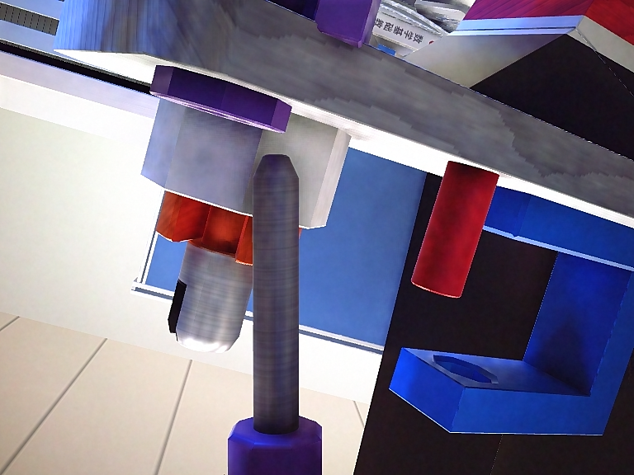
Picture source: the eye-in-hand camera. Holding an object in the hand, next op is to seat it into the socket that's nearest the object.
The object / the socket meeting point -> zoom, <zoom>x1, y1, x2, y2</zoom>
<zoom>130, 10, 490, 370</zoom>
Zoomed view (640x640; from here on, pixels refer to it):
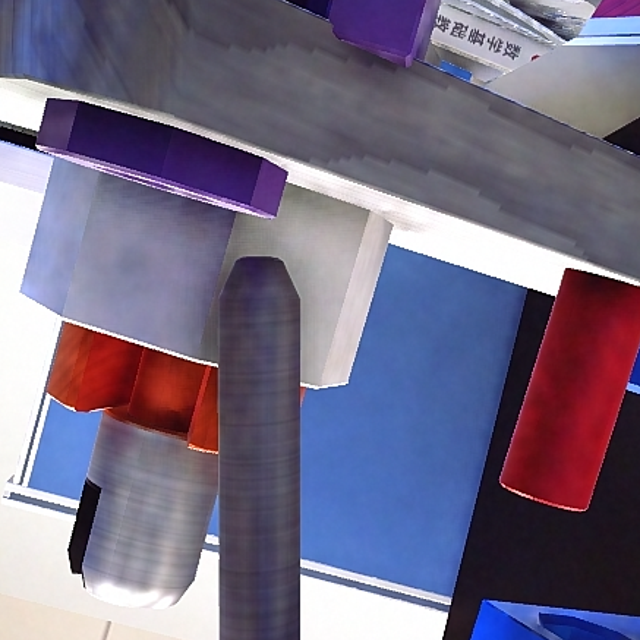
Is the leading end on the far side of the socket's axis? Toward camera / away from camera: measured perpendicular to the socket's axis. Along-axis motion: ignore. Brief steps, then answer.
Leading end at (259, 257), socket at (156, 184)
Gap along the axis ≈ 3.3 mm
Pushed straight in, it lands at (269, 220)
Its miss has a component of 1.5 px to the far side
Scale that way ≈ 0.34 px/mm
Offset = 1.5 / 0.34 = 4.4 mm
Answer: yes
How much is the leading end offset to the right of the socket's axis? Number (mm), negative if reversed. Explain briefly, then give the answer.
Leading end at (259, 257), socket at (156, 184)
Gap along the axis ≈ 3.3 mm
Pushed straight in, it lands at (269, 220)
Its miss has a component of 118.1 px right
Scale that way ≈ 12.41 px/mm
Offset = 118.1 / 12.41 = 9.5 mm
Answer: 9.5
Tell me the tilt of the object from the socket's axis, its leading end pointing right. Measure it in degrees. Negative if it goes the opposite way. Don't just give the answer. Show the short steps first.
Leading end at (259, 257)
30 mm back along its center line: (259, 610)
If it were straight, that would be at (165, 591)
The difference has a component of 93.4 px right
At about 11.57 px/mm, that's 93.4 / 11.57 = 8.1 mm
Its back end leans asin(8.1 / 30) = 16° that way, so its leading end points left
Answer: -16
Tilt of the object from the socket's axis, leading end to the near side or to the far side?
far side
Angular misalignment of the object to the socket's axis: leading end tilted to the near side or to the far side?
far side
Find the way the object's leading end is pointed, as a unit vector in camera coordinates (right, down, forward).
[0.00, -1.00, -0.06]
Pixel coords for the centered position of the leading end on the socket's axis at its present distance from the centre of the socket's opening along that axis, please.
(146, 225)
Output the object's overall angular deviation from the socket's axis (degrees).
16°
